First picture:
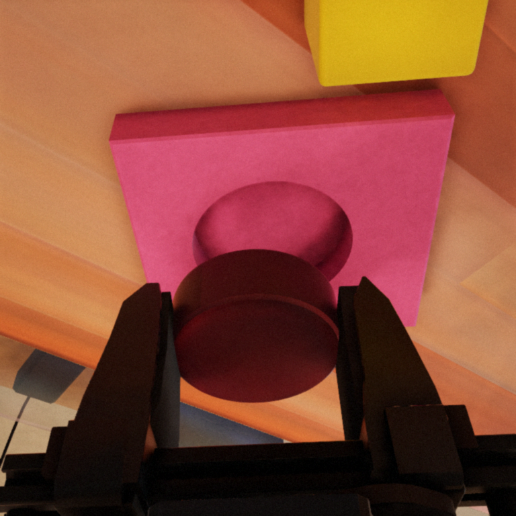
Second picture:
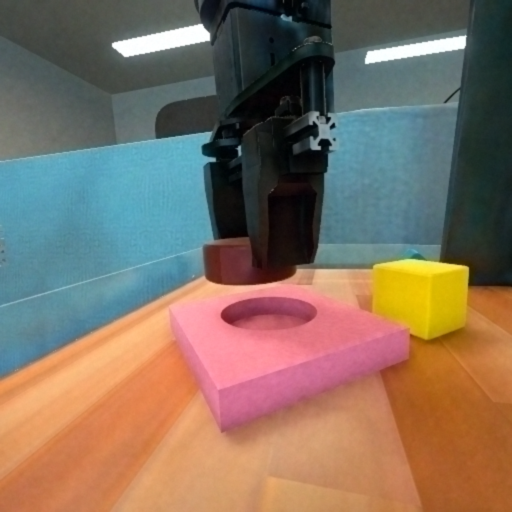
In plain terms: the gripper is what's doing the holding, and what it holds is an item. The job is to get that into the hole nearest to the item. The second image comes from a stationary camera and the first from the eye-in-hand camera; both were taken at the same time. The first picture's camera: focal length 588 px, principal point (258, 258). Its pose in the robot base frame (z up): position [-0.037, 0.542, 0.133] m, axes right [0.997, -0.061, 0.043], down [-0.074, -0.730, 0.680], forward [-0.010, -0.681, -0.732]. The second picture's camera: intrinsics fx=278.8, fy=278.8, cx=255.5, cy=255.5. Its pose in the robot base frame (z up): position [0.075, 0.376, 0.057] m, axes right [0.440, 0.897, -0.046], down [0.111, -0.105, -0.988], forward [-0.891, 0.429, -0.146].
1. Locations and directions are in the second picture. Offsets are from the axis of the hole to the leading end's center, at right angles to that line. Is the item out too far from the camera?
Yes
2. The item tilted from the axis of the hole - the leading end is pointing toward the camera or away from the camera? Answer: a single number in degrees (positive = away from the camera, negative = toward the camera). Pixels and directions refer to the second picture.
-1
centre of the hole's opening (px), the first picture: (272, 247)
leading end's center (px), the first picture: (254, 305)
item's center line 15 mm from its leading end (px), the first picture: (256, 351)
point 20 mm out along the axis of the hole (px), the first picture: (277, 300)
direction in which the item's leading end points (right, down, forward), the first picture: [-0.03, -0.68, 0.73]
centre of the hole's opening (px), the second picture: (268, 310)
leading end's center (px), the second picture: (250, 275)
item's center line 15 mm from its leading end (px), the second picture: (249, 243)
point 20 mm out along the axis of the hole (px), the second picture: (266, 268)
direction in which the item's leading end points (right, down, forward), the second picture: [0.06, 0.99, 0.14]
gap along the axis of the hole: 0.0163 m
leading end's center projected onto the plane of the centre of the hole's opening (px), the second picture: (252, 309)
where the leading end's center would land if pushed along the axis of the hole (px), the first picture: (252, 262)
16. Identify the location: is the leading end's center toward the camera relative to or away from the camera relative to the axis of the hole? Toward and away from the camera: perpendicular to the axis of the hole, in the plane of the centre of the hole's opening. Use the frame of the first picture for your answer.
away
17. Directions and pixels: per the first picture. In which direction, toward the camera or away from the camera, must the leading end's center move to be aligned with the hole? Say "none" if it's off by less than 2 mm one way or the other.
toward
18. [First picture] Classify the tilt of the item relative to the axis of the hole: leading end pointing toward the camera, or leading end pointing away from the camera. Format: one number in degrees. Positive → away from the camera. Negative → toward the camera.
0
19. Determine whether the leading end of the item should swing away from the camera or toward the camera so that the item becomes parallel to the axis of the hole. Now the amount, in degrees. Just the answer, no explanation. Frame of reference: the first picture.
0 deg
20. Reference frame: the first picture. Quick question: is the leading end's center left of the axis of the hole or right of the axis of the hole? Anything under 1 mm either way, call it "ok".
left
